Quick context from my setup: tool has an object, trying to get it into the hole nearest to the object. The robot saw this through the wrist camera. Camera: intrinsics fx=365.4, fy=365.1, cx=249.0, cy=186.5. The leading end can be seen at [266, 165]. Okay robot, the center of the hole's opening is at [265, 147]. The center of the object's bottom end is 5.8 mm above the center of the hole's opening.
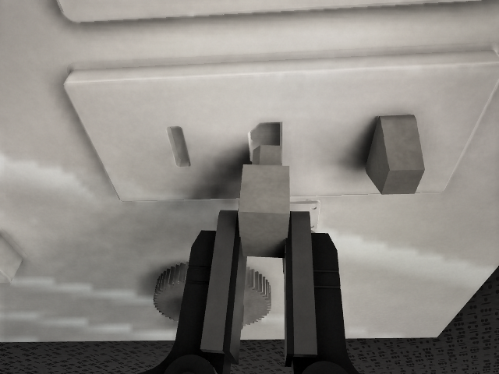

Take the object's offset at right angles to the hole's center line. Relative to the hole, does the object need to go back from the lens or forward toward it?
Forward toward the lens, 2.2 mm.

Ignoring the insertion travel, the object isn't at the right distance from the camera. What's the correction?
Bring it closer to the camera.

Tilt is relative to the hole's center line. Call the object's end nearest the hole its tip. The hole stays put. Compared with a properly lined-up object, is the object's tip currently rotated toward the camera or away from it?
The tip is rotated 2° toward the camera.

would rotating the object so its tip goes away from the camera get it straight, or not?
yes

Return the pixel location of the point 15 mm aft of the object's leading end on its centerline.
[264, 203]

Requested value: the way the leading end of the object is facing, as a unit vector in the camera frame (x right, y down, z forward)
[0.06, -0.76, 0.65]

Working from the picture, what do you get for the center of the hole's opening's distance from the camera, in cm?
11.5 cm

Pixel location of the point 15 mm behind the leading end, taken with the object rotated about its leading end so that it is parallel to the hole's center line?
[268, 202]

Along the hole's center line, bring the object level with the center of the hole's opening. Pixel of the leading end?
[266, 152]
